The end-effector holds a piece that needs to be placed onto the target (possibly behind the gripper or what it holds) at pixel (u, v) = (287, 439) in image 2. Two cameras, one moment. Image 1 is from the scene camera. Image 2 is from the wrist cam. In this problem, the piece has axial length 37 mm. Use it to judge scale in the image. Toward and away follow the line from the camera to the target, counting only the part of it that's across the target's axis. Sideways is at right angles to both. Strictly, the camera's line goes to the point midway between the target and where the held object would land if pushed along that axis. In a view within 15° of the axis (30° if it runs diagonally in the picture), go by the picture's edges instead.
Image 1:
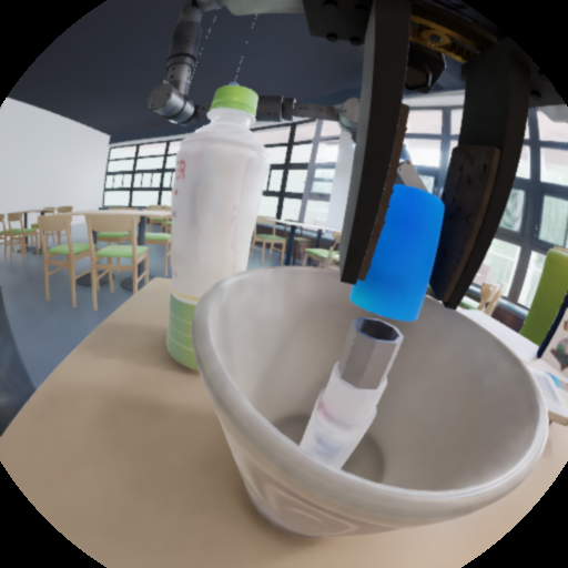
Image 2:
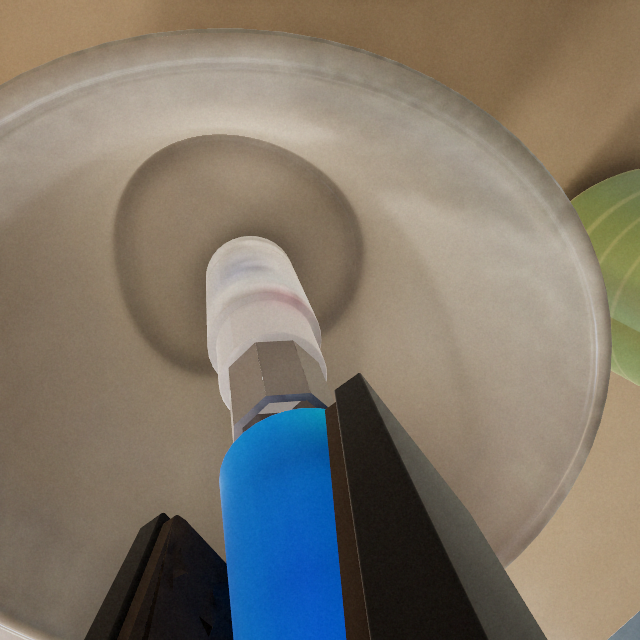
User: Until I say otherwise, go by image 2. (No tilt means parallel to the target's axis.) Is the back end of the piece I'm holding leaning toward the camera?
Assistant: No.

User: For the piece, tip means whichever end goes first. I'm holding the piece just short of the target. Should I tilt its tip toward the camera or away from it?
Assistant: Away from the camera.
